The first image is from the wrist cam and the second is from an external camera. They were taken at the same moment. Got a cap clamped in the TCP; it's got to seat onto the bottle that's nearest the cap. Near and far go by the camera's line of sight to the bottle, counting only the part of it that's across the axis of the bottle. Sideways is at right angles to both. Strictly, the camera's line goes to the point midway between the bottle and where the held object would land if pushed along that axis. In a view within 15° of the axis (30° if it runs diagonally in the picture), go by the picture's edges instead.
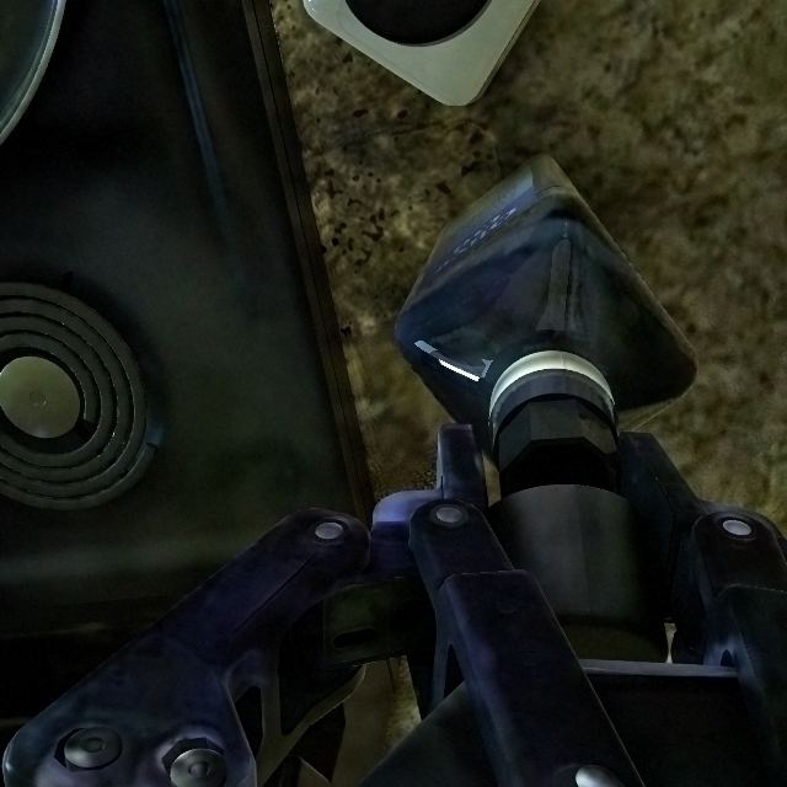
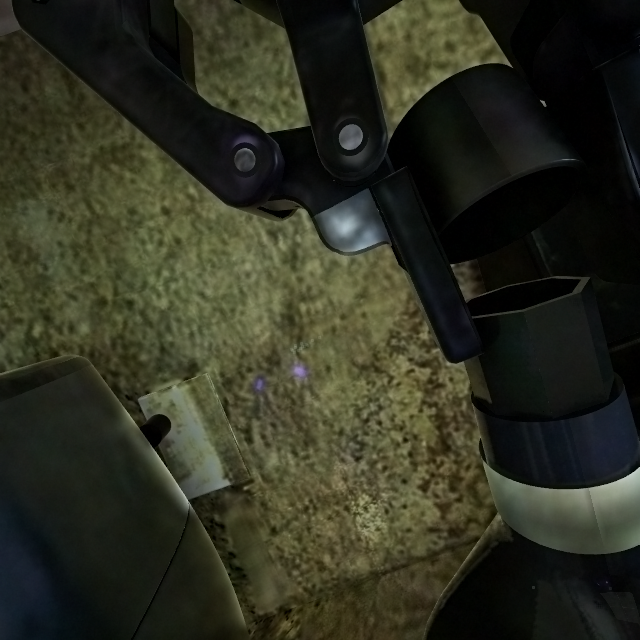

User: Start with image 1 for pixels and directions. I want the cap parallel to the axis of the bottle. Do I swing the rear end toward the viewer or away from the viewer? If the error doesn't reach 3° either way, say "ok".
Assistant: toward
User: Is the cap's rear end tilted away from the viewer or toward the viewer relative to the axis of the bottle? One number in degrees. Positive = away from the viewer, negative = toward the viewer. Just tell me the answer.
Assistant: 26.7
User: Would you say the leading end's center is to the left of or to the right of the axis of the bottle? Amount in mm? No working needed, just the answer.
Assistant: left, 1.7 mm
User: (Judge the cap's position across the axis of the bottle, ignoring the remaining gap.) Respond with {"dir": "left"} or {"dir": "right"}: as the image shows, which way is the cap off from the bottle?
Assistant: {"dir": "left"}
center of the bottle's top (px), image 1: (561, 493)
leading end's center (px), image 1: (557, 534)
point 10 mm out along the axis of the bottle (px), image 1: (564, 517)
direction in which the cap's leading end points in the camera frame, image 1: [0.05, -0.73, 0.68]
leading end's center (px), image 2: (501, 222)
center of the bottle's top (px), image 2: (514, 296)
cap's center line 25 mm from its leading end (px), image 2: (450, 134)
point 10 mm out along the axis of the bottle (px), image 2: (501, 250)
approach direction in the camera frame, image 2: [0.33, 0.93, 0.13]
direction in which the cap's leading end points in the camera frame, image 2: [0.30, 0.90, -0.33]
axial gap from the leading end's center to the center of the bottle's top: 15.6 mm
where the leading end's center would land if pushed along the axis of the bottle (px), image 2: (520, 293)
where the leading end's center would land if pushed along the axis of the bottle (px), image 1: (553, 496)
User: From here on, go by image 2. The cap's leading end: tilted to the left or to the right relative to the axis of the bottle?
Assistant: right
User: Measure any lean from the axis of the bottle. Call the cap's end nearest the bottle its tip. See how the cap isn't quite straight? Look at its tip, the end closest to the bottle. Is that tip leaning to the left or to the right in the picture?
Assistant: Right
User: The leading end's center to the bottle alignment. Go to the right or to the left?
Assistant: left
